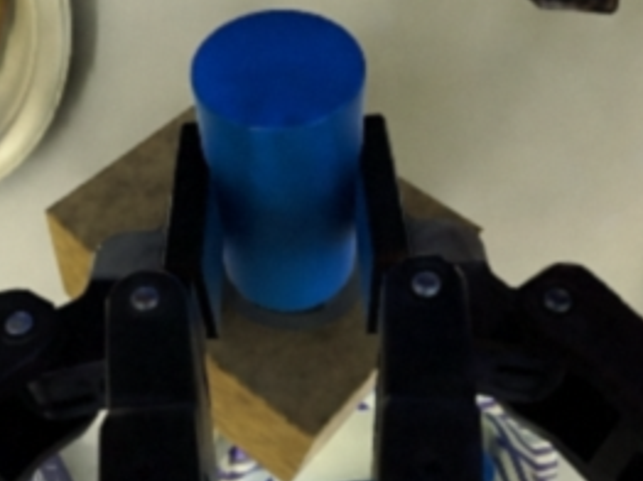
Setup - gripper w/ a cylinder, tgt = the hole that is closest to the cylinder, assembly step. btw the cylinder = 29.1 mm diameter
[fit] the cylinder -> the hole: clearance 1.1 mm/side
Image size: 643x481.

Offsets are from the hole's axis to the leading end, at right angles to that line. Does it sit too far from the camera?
No.
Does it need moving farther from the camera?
Yes.
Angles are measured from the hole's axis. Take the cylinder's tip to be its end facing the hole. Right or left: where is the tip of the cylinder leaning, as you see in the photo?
right
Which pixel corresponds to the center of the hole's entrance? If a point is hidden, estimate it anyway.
[289, 258]
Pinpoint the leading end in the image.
[289, 255]
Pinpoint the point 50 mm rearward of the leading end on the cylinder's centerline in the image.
[278, 104]
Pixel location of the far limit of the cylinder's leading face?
[301, 204]
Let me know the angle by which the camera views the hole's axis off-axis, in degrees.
31 degrees
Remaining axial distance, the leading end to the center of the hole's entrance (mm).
10 mm
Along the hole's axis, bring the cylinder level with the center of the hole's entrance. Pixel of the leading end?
[284, 277]
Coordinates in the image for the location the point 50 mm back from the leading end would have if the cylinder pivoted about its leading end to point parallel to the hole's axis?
[324, 108]
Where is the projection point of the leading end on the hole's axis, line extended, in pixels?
[294, 235]
